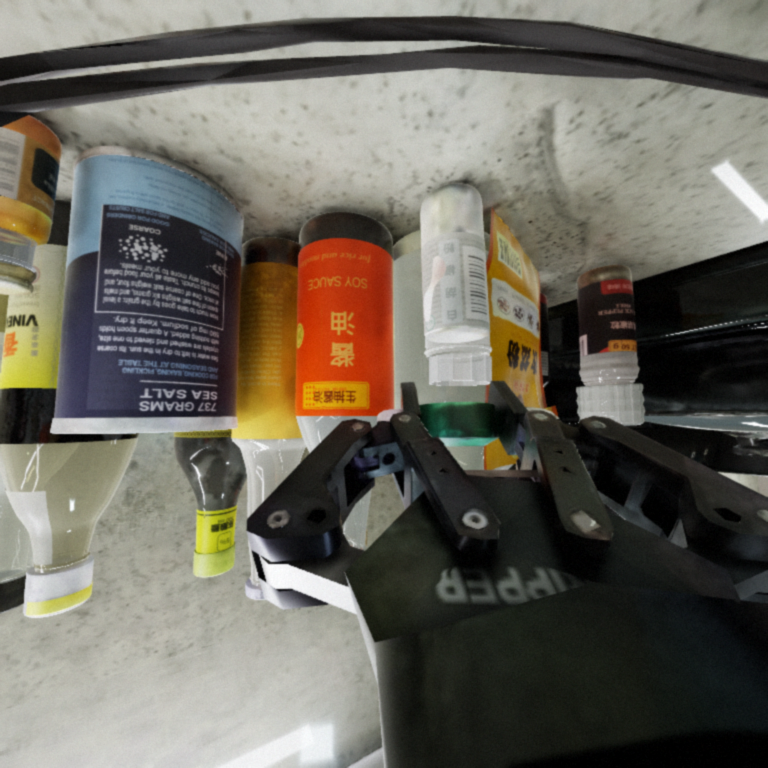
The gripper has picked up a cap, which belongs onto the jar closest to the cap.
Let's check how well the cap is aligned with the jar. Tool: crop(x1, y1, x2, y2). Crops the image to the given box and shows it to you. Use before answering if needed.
crop(370, 350, 510, 490)
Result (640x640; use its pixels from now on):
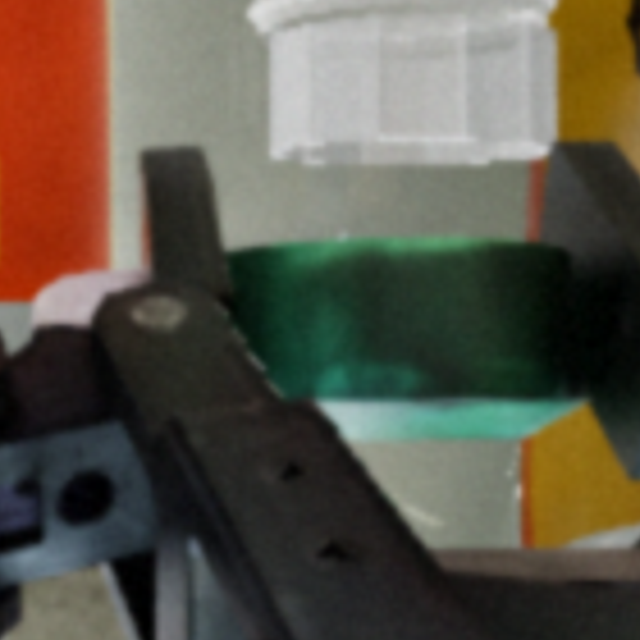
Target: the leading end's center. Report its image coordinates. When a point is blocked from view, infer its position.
(379, 257)
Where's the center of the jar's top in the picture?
(407, 154)
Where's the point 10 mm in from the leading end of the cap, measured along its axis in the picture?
(382, 348)
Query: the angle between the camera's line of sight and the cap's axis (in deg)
84
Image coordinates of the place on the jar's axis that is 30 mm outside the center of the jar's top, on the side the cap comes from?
(412, 392)
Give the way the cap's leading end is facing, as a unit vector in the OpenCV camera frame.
[0.00, -0.98, 0.17]
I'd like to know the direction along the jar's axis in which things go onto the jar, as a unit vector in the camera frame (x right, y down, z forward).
[0.00, -1.00, 0.09]
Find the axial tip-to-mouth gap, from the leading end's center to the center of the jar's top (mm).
13.7
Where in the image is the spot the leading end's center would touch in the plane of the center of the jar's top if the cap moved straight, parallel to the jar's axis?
(376, 135)
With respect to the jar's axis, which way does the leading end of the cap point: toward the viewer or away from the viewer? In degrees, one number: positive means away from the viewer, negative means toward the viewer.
4
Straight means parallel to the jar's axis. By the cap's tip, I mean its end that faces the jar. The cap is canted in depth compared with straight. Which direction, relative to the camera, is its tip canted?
Away from the camera
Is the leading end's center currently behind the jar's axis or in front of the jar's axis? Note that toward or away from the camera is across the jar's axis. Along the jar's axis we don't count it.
In front
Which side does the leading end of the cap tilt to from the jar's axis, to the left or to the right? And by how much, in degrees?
1° left
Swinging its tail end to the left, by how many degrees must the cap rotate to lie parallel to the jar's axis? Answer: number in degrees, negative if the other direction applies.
1
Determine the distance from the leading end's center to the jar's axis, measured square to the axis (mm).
23.9
